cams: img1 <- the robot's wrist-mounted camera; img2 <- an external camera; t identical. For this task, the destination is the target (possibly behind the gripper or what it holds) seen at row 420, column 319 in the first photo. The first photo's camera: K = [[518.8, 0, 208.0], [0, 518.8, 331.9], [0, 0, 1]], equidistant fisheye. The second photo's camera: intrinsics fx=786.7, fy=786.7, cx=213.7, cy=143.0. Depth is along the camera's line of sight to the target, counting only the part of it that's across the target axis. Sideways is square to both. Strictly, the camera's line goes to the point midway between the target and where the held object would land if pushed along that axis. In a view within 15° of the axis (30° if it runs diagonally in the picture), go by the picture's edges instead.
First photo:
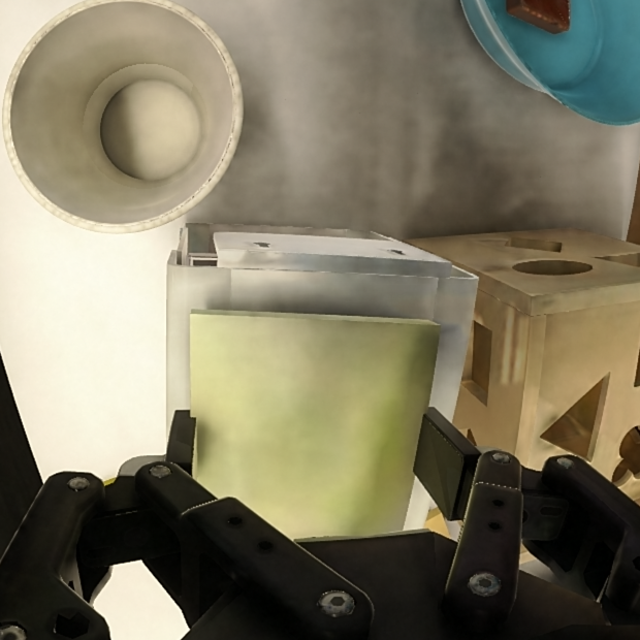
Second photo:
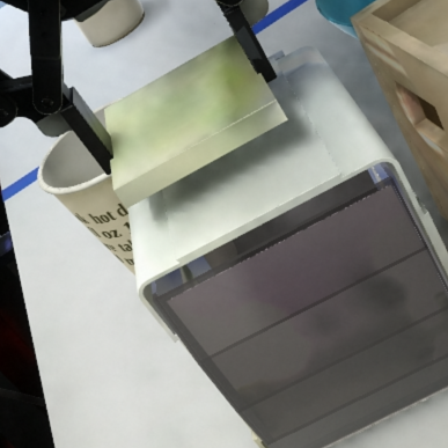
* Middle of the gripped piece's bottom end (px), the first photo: (306, 430)
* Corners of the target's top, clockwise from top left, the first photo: (217, 250), (442, 261), (387, 540), (207, 547)
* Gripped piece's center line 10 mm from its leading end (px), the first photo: (312, 444)
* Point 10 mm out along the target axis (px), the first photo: (325, 433)
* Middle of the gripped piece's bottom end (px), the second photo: (192, 122)
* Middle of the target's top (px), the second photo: (225, 144)
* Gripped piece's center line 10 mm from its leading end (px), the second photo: (180, 105)
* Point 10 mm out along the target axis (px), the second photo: (215, 128)
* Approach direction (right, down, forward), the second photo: [0.46, 0.73, 0.50]
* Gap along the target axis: 16 mm
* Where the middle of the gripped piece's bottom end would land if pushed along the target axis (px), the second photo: (208, 148)
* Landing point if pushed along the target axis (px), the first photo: (298, 409)
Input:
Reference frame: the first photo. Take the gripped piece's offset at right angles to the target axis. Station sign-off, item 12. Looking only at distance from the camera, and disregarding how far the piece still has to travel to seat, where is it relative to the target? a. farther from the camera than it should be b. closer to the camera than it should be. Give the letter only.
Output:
b
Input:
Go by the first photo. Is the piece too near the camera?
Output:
Yes
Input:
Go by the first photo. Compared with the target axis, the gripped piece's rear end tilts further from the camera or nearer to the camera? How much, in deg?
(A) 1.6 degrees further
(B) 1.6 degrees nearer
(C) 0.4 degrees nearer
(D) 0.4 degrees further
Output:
B
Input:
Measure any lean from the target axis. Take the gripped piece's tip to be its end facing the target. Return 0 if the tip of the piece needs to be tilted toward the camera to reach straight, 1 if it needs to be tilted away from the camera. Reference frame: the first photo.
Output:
0
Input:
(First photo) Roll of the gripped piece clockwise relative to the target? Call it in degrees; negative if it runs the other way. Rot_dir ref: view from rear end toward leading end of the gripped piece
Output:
-1.2
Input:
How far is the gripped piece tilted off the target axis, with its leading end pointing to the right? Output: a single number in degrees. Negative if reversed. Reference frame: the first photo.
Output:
0.2
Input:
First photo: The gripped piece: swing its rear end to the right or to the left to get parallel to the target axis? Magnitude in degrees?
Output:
0.2 degrees right
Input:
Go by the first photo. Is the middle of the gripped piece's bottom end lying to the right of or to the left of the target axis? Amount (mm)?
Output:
5 mm left
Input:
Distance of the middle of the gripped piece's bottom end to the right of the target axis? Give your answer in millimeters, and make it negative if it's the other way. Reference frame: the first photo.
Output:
-5
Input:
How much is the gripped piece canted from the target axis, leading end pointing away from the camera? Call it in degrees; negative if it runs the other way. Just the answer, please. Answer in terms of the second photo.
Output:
-1.4
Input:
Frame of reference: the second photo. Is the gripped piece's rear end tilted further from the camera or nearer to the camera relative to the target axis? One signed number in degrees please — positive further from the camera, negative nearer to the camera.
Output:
1.4
